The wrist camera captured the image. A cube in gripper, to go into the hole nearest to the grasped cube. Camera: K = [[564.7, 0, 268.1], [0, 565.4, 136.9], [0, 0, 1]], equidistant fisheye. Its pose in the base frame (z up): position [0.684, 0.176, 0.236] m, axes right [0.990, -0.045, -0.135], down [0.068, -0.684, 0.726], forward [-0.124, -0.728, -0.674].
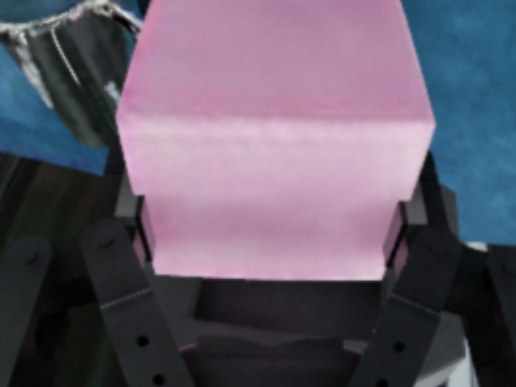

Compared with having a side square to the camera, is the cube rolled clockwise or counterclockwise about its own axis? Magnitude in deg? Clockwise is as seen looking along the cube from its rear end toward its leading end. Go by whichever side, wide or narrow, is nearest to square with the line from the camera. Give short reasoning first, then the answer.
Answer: Across its leading end, its midline runs from (168, 188) to (371, 193)
Square to the camera, that would run from (168, 186) to (371, 196)
So it's rolled about 2° counterclockwise
So: counterclockwise, 2 degrees
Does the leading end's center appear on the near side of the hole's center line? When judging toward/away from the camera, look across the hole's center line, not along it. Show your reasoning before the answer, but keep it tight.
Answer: Leading end at (270, 191), hole at (296, 249)
Gap along the axis ≈ 30.8 mm
Pushed straight in, it lands at (267, 240)
Its miss has a component of 7.1 px to the far side
Scale that way ≈ 2.21 px/mm
Offset = 7.1 / 2.21 = 3.2 mm
So: no
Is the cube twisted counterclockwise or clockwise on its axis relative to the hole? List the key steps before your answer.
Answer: Across its leading end, its midline runs from (168, 188) to (371, 193)
Matched to the hole, that would run from (170, 178) to (372, 204)
So it's rolled about 7° counterclockwise
So: counterclockwise
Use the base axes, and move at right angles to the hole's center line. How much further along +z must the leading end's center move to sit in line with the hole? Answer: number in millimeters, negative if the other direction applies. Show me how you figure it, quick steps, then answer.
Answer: Move right ≈ 11.3 mm, along [1.00, -0.07, -0.04]
Move to the far side ≈ -3.2 mm, along [-0.04, 0.00, -1.00]
z: 11.3 × -0.04 + -3.2 × -1.0 = 2.7 mm
So: 2.7
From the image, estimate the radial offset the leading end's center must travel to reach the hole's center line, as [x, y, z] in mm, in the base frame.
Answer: [11.4, -0.8, 2.7]
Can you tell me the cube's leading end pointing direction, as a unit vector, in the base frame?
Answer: [-0.07, -1.00, 0.01]
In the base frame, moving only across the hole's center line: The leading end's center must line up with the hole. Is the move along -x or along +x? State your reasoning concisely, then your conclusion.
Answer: Move right ≈ 11.3 mm, along [1.00, -0.07, -0.04]
Move to the far side ≈ -3.2 mm, along [-0.04, 0.00, -1.00]
x: 11.3 × 1.0 + -3.2 × -0.04 = 11.4 mm
So: +x
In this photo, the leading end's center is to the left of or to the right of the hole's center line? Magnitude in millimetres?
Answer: left, 11.3 mm
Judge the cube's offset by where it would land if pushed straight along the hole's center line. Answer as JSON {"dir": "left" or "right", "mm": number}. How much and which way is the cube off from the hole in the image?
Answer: {"dir": "left", "mm": 11.3}
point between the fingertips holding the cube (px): (271, 141)
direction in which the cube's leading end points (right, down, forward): [-0.03, 0.68, 0.73]
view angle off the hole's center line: 32 degrees
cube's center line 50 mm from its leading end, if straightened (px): (275, 81)
